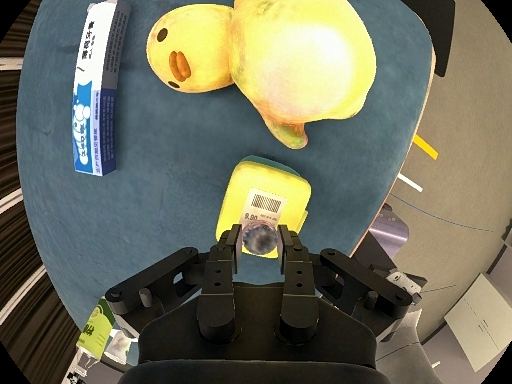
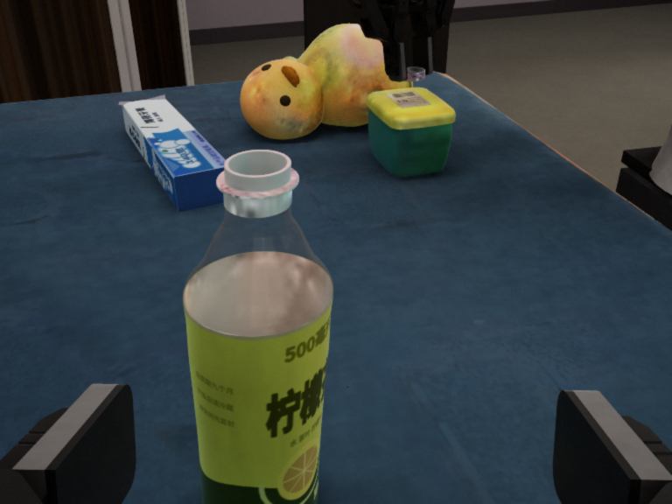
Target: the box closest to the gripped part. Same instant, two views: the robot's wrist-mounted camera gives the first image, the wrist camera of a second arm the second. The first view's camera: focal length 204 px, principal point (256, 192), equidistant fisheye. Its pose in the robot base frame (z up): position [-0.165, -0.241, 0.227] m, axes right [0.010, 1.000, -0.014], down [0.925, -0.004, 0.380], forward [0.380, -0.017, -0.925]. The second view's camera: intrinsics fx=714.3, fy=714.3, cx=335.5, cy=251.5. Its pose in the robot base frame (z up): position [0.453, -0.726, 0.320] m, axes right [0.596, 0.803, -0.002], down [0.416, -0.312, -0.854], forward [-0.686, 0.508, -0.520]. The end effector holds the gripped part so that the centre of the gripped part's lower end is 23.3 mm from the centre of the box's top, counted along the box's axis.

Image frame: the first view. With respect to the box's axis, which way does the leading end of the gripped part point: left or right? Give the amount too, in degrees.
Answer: 1 degree right
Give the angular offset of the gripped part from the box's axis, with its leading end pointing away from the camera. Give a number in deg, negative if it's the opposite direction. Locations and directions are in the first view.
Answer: 5
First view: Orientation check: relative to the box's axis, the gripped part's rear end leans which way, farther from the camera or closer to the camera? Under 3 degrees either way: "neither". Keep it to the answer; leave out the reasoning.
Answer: closer
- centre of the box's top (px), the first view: (260, 219)
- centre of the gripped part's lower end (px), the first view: (259, 235)
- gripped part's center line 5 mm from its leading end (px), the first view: (259, 238)
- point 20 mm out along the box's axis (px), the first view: (261, 231)
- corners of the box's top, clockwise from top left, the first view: (240, 171), (307, 193), (277, 256), (219, 241)
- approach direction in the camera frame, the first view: [0.01, -0.38, 0.92]
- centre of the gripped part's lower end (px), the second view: (411, 78)
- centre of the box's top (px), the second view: (410, 99)
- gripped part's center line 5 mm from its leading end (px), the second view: (411, 73)
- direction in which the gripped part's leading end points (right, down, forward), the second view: [0.06, 0.88, 0.47]
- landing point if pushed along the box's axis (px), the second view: (410, 100)
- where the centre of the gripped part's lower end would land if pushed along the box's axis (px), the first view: (259, 220)
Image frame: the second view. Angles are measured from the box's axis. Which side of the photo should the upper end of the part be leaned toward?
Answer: The right.
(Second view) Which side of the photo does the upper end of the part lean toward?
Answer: The left.
